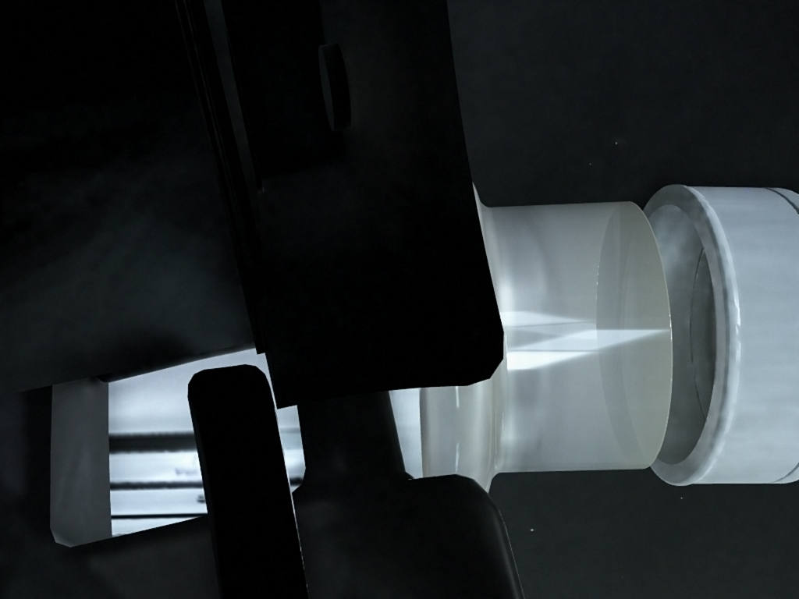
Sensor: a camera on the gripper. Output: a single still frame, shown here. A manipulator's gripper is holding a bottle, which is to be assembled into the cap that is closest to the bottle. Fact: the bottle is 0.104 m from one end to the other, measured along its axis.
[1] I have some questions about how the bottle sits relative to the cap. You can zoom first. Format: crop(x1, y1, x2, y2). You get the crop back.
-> crop(329, 110, 799, 580)
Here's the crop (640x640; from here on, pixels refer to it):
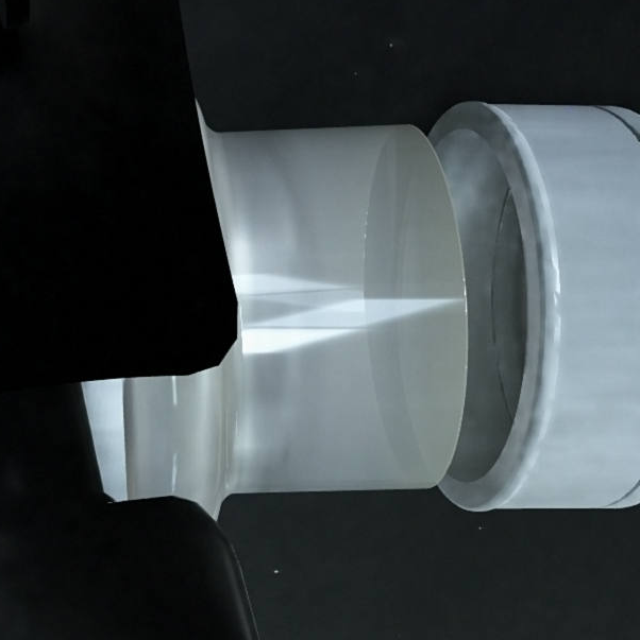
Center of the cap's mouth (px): (454, 303)
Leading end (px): (407, 304)
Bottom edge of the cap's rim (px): (456, 480)
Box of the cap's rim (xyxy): [402, 128, 528, 480]
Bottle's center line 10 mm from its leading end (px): (304, 308)
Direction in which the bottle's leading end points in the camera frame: [1.00, -0.04, -0.05]
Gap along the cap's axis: 5.5 mm
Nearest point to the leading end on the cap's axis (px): (399, 303)
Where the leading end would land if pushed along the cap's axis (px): (464, 304)
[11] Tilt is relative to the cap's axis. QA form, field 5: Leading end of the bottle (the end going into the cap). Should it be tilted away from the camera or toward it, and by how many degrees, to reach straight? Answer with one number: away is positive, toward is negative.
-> 2°
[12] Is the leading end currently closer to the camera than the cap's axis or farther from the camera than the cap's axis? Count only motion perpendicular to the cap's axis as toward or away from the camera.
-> Closer
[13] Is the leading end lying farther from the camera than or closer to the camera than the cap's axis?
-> Closer
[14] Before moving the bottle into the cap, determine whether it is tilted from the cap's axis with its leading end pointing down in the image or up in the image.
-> Up
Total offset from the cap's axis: 2.9 mm
